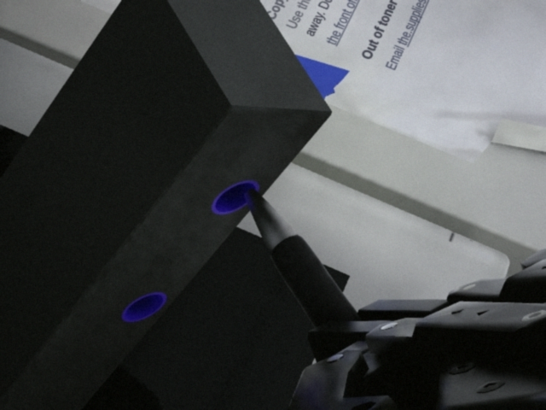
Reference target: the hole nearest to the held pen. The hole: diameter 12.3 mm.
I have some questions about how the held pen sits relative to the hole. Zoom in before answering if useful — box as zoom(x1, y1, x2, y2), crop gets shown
zoom(150, 100, 350, 300)
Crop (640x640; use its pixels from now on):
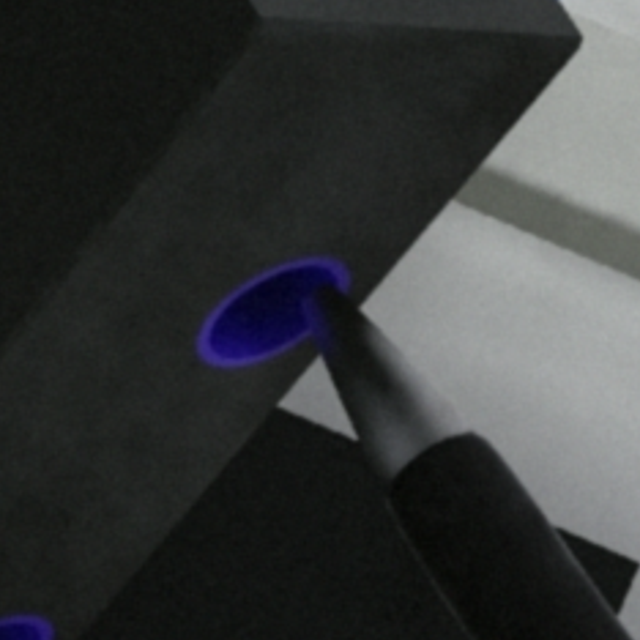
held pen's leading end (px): (318, 296)
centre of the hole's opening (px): (273, 312)
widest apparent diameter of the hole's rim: 145 px
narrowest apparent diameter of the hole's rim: 66 px
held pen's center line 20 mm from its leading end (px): (441, 479)
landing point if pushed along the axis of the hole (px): (303, 270)
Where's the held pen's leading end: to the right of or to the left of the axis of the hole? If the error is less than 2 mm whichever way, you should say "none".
right
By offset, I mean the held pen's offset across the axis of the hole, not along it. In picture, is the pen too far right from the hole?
Yes
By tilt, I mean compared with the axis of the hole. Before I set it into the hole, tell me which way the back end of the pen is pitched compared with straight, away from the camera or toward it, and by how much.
Away from the camera by 2°
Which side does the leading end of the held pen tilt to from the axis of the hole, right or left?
left
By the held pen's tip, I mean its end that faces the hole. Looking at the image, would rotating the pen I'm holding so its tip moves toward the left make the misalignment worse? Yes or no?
Yes
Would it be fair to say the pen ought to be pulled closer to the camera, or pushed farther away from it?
pushed
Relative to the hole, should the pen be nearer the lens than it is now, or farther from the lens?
Farther
